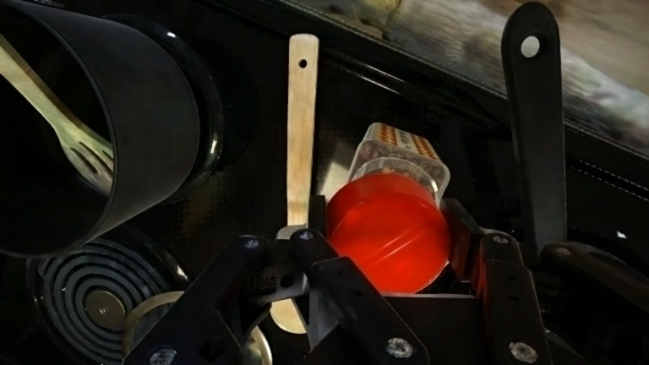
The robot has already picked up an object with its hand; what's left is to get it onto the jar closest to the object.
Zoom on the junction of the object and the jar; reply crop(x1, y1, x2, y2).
crop(300, 130, 520, 350)
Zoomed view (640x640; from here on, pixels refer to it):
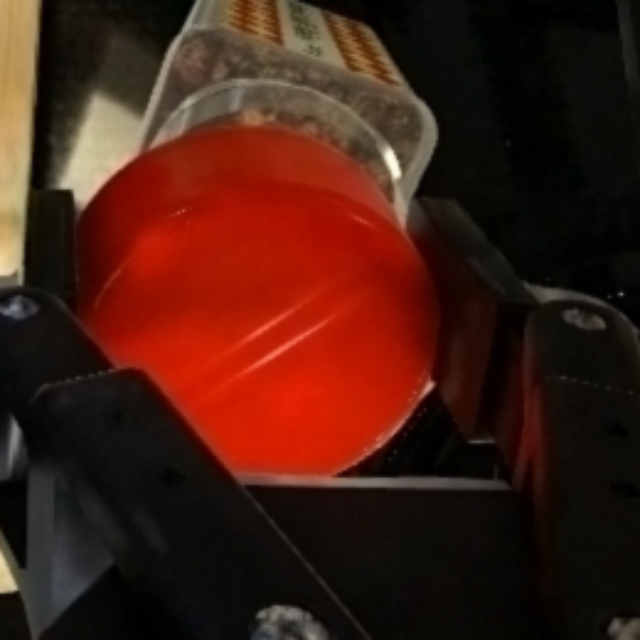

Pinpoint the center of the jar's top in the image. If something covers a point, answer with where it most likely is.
(264, 246)

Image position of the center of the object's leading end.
(232, 281)

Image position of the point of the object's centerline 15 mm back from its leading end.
(247, 331)

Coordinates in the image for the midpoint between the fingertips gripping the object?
(232, 238)

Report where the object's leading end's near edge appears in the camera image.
(237, 123)

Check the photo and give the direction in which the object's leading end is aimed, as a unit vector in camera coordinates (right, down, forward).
[-0.02, -0.40, 0.92]

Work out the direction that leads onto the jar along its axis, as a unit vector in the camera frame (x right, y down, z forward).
[0.17, -0.27, 0.95]

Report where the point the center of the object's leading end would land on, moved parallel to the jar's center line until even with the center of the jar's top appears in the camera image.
(233, 251)

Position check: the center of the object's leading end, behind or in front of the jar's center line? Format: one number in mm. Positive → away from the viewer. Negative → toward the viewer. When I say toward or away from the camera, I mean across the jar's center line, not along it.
+1.1

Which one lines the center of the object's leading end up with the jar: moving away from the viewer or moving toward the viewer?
Toward

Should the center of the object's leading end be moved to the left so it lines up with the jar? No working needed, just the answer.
No

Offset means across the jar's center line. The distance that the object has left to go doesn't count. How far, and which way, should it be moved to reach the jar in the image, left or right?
5.4 mm right

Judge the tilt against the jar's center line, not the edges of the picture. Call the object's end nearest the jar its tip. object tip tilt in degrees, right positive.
-10

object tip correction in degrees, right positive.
10

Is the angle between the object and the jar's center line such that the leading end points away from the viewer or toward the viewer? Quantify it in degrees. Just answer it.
8° toward

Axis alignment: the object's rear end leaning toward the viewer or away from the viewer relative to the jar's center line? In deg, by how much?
8° away
